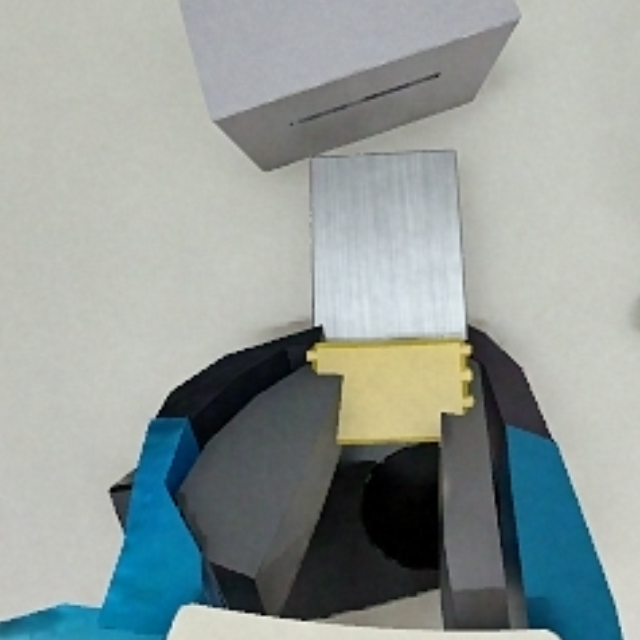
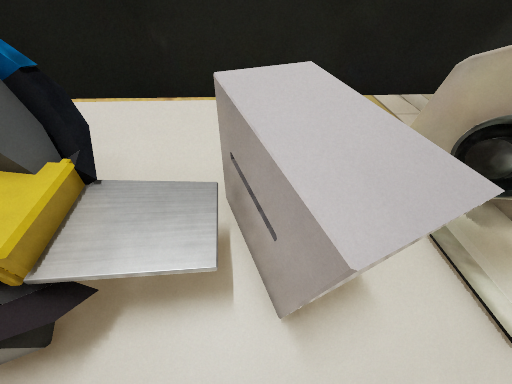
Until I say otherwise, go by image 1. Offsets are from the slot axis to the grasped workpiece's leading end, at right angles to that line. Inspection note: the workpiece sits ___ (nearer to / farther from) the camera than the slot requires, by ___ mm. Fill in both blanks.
Farther from, 12.5 mm

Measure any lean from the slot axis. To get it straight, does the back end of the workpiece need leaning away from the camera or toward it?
Away from the camera

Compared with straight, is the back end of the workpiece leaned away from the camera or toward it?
Toward the camera

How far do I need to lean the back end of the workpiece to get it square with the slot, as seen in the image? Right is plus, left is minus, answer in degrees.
17°
